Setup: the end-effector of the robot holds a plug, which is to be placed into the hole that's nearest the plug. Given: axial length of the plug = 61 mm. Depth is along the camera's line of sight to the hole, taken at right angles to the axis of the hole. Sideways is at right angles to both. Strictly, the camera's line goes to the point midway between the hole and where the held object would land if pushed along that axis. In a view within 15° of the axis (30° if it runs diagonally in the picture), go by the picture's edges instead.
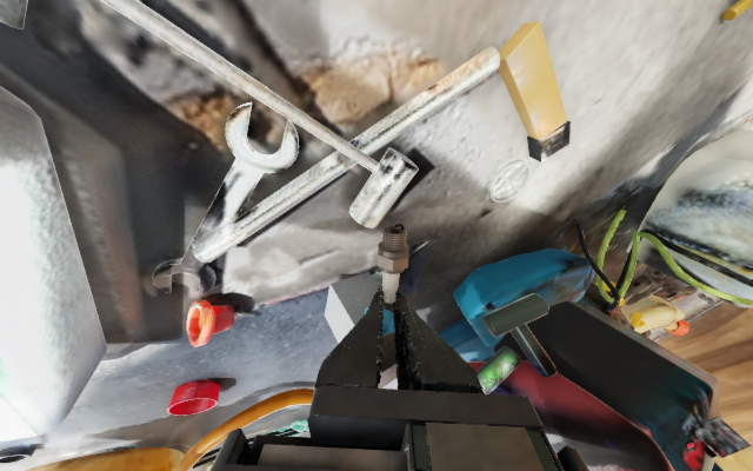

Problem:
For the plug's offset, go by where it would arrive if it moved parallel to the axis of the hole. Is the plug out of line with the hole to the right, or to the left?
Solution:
right

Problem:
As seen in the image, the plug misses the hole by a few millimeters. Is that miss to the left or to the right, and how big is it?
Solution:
To the right, 2 mm

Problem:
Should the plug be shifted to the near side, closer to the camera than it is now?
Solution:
No

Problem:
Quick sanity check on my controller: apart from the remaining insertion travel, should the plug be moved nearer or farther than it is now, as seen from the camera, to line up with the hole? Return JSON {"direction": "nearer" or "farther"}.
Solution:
{"direction": "farther"}

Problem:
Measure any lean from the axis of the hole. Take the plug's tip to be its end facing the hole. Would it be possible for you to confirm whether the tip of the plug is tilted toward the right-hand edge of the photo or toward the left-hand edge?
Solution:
It is tilted toward the right-hand edge.

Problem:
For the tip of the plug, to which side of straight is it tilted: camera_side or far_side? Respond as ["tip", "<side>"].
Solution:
["tip", "camera_side"]
